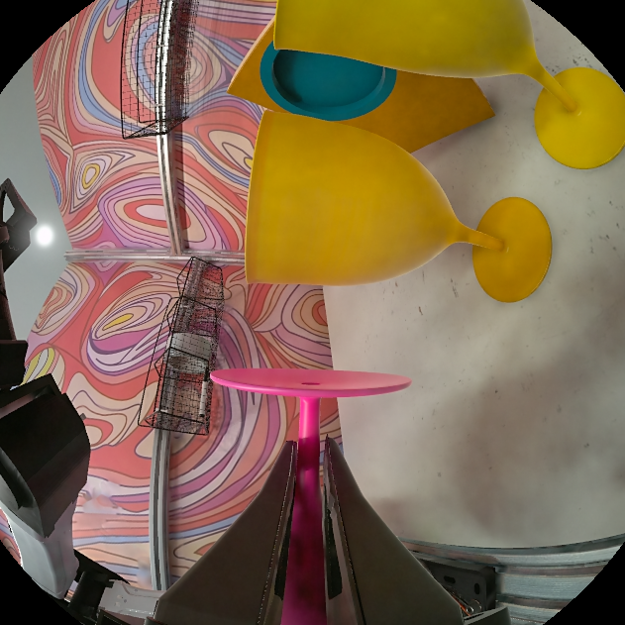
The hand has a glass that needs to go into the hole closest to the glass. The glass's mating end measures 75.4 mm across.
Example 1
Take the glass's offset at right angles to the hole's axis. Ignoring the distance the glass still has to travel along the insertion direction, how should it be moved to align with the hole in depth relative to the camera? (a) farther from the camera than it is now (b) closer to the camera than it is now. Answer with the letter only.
a
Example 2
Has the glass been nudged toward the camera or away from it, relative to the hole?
Toward it
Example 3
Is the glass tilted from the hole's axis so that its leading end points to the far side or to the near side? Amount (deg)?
far side, 1.1 deg
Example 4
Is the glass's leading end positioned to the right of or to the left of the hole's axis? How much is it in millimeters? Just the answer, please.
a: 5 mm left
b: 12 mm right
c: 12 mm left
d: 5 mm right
a
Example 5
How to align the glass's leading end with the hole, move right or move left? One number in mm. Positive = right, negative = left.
5
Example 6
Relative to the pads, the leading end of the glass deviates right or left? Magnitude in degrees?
left, 0.7 deg
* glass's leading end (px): (311, 375)
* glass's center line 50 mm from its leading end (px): (307, 491)
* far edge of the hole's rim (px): (327, 114)
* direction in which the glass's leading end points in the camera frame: [0.03, -0.99, 0.13]
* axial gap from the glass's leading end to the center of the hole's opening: 188 mm
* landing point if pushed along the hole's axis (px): (321, 68)
